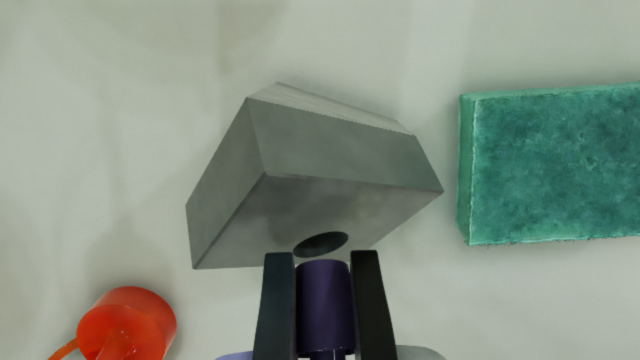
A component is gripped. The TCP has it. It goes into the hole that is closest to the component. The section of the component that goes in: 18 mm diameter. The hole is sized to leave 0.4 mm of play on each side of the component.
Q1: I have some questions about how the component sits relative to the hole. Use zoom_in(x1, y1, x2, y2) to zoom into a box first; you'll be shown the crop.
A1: zoom_in(130, 90, 400, 360)
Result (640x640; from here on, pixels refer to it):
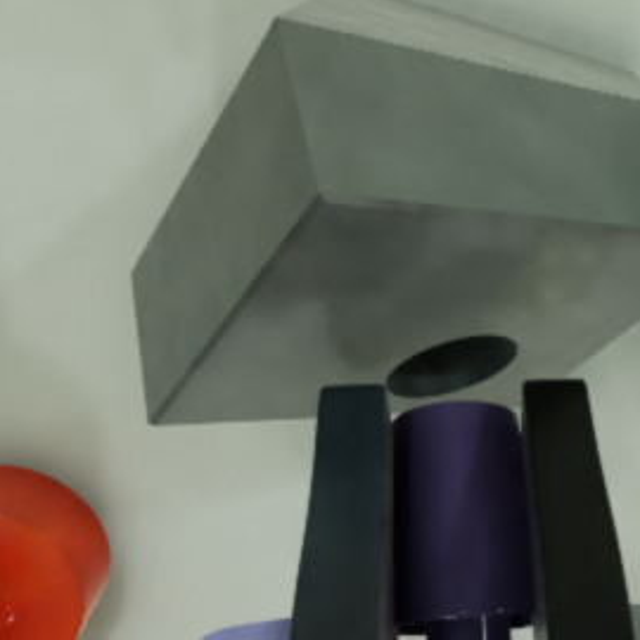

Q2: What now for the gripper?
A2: Swing the component's back end 12° right, pivoting on its leading end. Shift the component 2 mm right and 10 mm away from the camera. Then guide it straight in.

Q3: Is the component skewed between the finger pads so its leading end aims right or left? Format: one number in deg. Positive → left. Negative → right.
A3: 2
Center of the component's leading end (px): (454, 420)
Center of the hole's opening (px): (452, 368)
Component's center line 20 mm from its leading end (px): (466, 597)
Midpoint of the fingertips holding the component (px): (459, 444)
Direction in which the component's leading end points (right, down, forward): [-0.06, -0.86, 0.50]
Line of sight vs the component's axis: 73°
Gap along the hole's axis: 10 mm
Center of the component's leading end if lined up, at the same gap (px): (473, 438)
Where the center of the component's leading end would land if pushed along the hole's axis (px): (432, 345)
